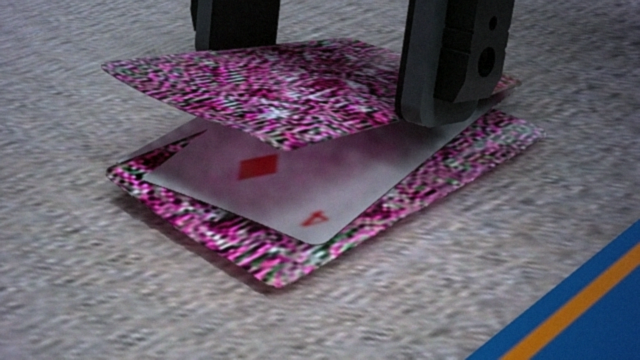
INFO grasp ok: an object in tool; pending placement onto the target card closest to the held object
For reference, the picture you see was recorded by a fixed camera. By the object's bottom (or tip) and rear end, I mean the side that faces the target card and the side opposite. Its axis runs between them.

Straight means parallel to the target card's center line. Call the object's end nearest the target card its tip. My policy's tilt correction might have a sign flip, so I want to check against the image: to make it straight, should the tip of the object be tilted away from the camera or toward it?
The tip should be tilted away from the camera.
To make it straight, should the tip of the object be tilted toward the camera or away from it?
The tip should be tilted 8° away from the camera.
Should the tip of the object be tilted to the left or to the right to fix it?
The tip should be tilted to the right.
